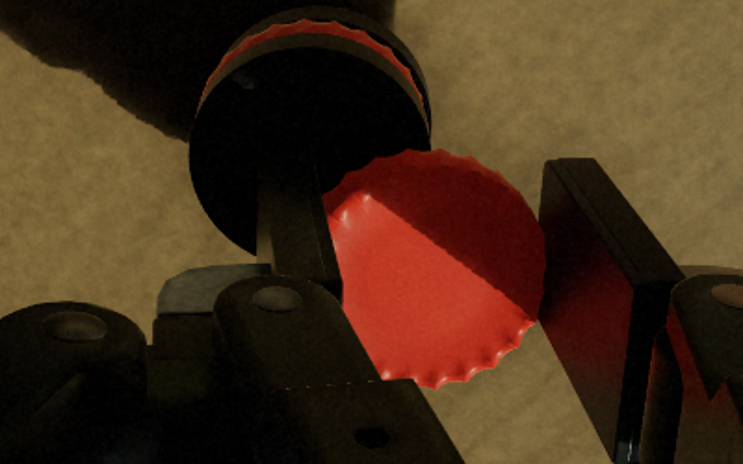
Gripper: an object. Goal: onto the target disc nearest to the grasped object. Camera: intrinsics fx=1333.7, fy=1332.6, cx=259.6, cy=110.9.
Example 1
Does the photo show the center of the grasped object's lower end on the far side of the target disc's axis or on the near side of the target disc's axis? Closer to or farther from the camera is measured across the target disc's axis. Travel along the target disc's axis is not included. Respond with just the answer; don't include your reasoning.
Far side
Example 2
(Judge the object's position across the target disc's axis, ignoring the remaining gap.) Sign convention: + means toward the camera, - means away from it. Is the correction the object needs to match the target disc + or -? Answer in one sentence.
The correction is +.
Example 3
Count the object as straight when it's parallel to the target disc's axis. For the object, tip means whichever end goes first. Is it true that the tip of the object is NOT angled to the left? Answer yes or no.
no
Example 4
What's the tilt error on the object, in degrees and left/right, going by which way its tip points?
8° left
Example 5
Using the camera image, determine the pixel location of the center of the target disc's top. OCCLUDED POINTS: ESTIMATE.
x=308, y=162
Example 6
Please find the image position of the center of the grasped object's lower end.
x=417, y=260
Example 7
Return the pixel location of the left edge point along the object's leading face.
x=295, y=263
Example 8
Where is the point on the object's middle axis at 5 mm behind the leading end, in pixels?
x=424, y=277
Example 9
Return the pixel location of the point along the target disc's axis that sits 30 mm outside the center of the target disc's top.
x=295, y=274
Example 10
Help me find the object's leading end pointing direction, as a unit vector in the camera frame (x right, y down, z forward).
[-0.05, -0.34, 0.94]
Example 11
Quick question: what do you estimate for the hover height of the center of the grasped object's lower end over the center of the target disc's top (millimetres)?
4.2 mm
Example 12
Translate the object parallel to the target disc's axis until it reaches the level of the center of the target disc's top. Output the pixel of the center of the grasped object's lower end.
x=416, y=245
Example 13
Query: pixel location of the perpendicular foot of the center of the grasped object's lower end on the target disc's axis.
x=307, y=176
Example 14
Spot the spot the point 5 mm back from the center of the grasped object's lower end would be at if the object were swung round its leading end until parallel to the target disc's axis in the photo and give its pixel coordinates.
x=418, y=278
